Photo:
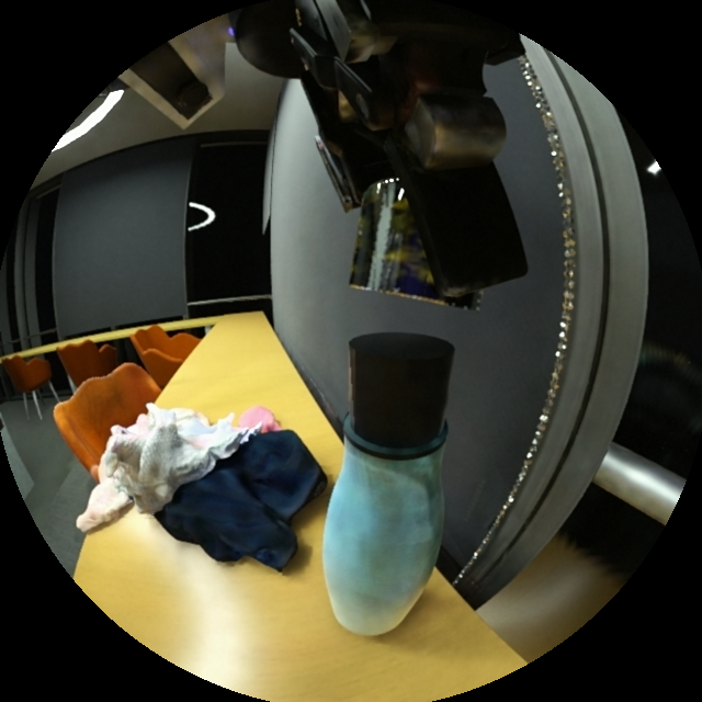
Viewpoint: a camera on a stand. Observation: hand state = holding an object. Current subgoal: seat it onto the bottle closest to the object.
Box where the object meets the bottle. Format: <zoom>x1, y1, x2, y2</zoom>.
<zoom>310, 150, 540, 380</zoom>
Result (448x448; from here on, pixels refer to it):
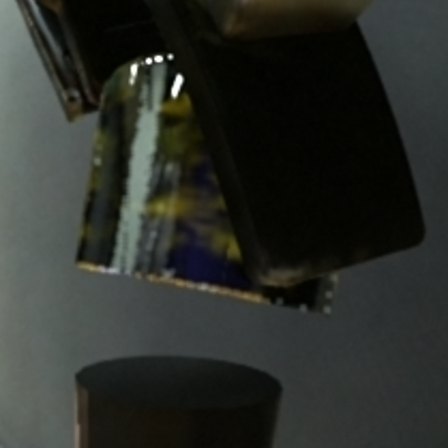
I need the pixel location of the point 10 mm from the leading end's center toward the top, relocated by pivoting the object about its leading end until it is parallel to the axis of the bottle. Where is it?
[203, 223]
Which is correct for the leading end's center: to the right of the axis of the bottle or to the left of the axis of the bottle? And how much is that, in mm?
Right, 3.3 mm
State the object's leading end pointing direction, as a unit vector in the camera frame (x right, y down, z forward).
[-0.15, 0.95, 0.27]
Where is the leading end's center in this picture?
[202, 289]
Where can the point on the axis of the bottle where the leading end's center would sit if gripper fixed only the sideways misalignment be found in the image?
[181, 287]
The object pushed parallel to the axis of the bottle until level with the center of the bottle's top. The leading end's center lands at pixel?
[199, 380]
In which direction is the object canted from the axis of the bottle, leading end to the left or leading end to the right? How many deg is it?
Left, 9.2 degrees
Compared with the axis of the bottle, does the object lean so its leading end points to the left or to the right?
Left
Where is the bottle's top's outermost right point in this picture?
[281, 381]
